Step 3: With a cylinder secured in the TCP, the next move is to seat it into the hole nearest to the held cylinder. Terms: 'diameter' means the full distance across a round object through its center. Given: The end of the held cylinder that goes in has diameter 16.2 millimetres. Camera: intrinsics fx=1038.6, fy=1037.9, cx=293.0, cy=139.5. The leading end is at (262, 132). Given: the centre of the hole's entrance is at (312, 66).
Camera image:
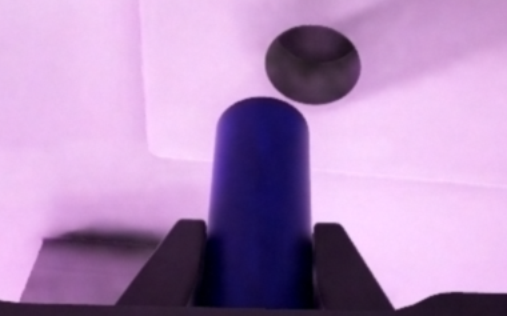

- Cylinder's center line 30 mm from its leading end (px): (256, 255)
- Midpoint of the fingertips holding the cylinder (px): (253, 246)
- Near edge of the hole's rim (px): (319, 26)
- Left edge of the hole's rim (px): (265, 58)
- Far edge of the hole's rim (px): (306, 104)
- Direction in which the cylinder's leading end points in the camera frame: [0.01, -0.62, 0.79]
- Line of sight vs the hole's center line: 34°
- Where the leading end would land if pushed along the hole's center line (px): (269, 92)

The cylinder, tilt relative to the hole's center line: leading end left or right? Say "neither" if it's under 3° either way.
Left

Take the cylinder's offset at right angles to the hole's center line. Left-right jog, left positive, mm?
-6.8 mm

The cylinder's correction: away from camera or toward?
Toward the camera.

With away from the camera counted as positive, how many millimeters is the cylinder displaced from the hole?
7.2 mm
